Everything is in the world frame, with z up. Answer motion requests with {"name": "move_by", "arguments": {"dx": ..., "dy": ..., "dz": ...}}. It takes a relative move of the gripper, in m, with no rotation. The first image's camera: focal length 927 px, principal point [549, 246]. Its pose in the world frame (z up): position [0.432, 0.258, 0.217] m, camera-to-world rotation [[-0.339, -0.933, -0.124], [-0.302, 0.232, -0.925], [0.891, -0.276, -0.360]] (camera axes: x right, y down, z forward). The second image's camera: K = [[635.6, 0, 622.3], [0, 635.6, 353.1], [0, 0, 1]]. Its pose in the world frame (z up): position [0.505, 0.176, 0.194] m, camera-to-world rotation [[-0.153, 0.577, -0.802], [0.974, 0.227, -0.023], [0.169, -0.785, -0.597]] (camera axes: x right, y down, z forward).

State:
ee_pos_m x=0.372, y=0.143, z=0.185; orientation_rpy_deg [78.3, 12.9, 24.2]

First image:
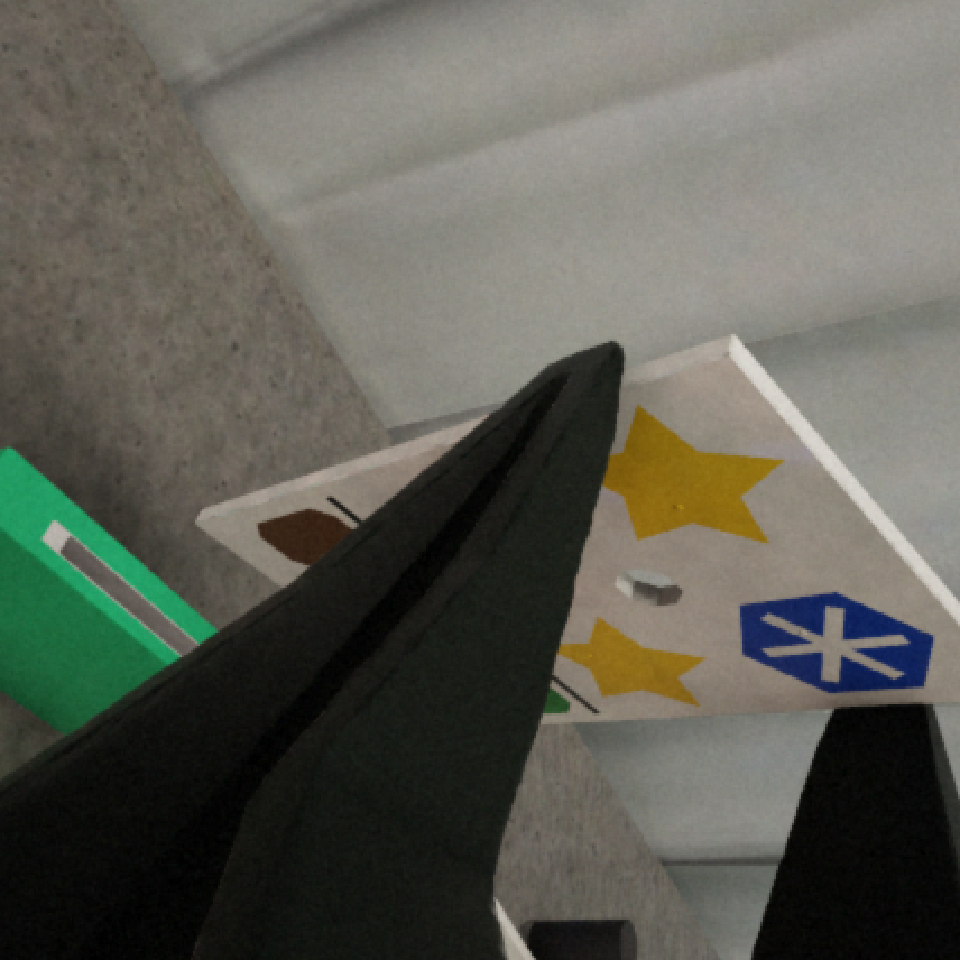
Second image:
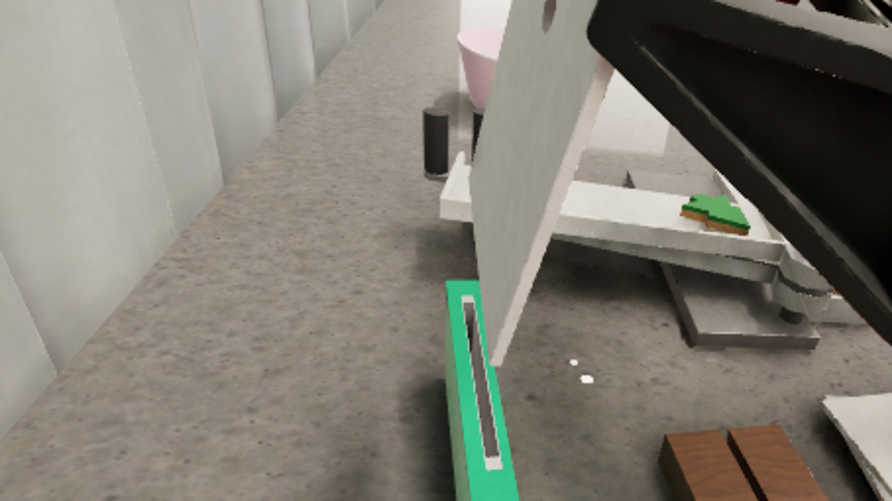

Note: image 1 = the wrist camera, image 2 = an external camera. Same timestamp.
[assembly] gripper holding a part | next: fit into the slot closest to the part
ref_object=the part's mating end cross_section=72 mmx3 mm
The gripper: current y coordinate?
0.143 m

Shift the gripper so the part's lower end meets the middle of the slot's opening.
{"name": "move_by", "arguments": {"dx": 0.000, "dy": 0.000, "dz": -0.038}}

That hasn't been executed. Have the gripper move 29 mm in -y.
{"name": "move_by", "arguments": {"dx": 0.000, "dy": -0.029, "dz": 0.000}}
